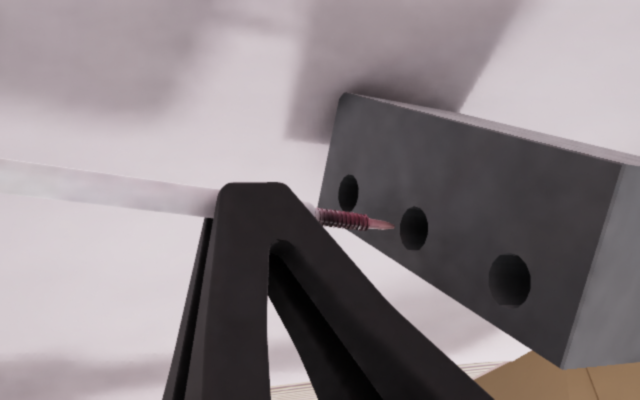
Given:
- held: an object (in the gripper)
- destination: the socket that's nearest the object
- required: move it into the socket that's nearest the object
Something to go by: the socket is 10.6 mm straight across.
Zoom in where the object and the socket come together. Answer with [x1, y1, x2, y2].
[330, 160, 480, 310]
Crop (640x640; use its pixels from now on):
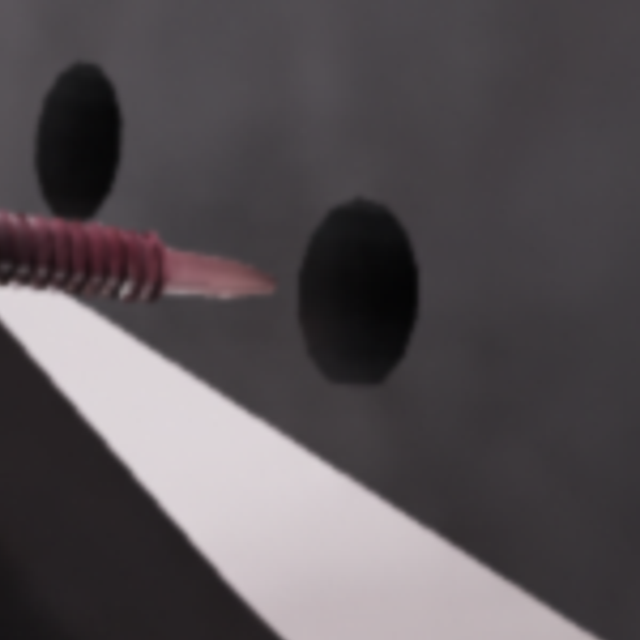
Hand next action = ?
Tilt the object's rear end 3° toward the bottom of the picture, pivoting on its leading end. Shift the object 2 mm nearer to the camera. Then slide it straight in.
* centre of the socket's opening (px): (356, 294)
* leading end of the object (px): (275, 284)
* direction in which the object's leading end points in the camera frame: [0.87, 0.13, 0.47]
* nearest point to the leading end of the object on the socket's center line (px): (300, 291)
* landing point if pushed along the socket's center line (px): (330, 287)
